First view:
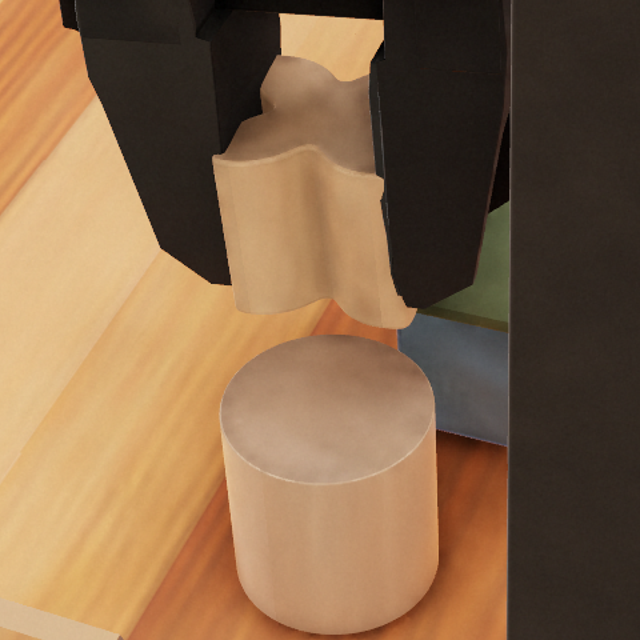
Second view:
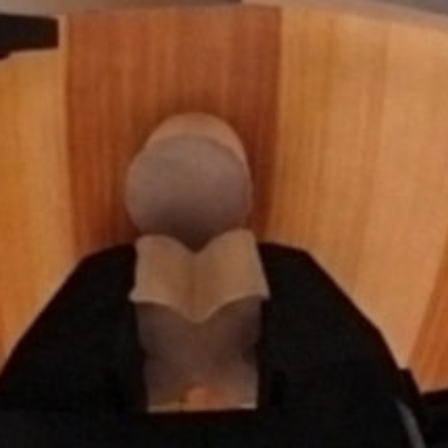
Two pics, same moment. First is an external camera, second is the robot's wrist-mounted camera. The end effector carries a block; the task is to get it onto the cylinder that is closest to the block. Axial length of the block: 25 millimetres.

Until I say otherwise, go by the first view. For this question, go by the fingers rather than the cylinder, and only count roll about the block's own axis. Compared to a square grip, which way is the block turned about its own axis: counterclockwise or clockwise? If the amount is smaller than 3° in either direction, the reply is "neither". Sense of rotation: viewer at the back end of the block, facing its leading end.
neither
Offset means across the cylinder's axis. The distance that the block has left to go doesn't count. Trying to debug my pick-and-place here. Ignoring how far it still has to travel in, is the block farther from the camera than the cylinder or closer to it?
Farther
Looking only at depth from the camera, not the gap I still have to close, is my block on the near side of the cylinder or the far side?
It's on the far side.
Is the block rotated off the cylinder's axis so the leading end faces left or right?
right
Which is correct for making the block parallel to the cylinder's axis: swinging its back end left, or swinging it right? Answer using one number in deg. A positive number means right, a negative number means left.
2.6
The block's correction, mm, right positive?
-4 mm
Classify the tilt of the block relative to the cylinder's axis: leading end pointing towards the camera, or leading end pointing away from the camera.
towards
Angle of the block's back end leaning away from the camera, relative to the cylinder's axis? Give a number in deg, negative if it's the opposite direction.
2.7
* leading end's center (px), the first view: [345, 266]
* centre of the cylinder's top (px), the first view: [326, 405]
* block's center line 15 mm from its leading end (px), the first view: [335, 176]
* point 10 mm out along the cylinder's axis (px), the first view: [322, 350]
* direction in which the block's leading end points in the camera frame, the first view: [0.11, 0.75, 0.65]
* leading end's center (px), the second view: [197, 282]
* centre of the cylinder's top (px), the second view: [188, 195]
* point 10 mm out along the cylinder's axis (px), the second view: [184, 211]
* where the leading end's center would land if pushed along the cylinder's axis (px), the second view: [199, 261]
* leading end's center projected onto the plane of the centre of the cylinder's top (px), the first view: [348, 323]
